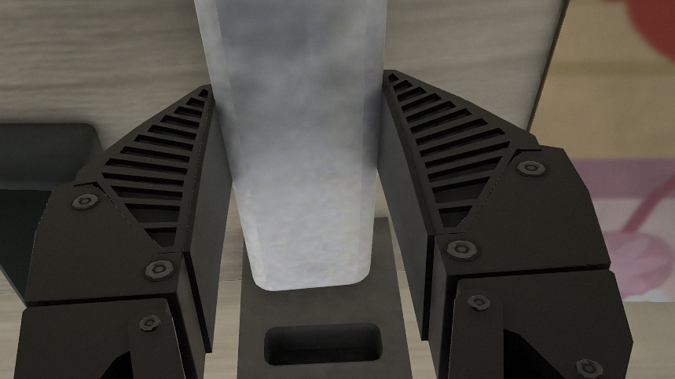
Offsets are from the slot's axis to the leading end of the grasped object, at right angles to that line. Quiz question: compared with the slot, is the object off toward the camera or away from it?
Away from it
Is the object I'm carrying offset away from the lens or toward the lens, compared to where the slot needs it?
It's offset away from the lens.
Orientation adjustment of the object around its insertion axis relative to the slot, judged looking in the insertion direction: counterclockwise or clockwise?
clockwise
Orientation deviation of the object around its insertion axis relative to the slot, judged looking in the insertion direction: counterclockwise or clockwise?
counterclockwise
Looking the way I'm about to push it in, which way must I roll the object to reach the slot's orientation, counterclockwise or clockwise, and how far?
Clockwise, 2°.
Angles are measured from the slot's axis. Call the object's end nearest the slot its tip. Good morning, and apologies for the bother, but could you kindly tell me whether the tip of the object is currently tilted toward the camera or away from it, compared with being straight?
Away
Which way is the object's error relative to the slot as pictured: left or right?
Left
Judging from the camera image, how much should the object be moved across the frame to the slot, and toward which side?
2.2 mm toward the right
